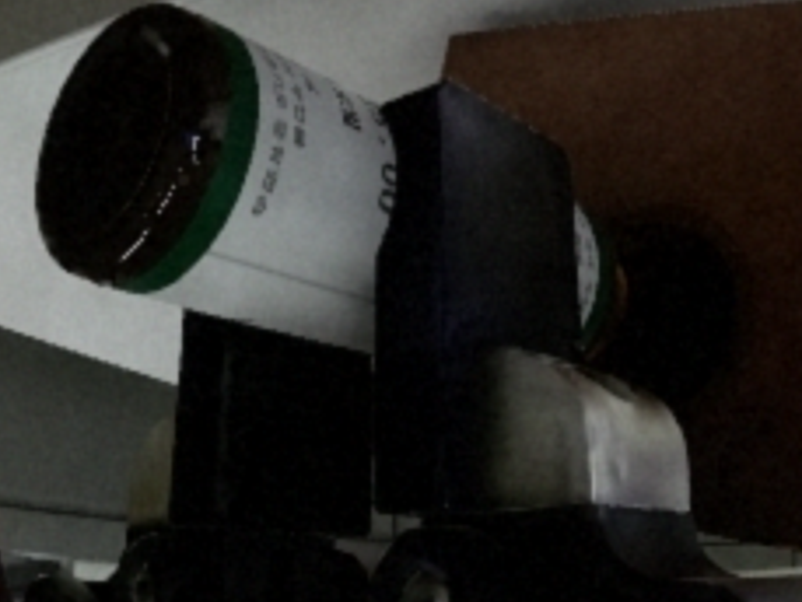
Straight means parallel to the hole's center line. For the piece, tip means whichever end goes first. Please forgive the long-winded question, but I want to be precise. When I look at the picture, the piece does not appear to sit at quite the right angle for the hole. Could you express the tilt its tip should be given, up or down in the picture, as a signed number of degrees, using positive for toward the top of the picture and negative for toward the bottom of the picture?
-1.8°
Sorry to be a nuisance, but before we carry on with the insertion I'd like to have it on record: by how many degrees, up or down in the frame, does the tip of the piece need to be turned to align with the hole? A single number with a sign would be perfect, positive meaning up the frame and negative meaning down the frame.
-1.8°
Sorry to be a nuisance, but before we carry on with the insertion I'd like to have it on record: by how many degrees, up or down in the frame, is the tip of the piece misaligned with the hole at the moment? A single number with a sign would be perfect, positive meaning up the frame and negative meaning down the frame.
+1.8°
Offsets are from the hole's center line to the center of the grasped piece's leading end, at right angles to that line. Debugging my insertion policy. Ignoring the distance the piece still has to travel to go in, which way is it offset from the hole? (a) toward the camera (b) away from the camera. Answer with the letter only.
b
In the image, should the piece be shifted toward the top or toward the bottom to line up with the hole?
Toward the top
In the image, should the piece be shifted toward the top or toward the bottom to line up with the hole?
Toward the top
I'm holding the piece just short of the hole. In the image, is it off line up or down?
down
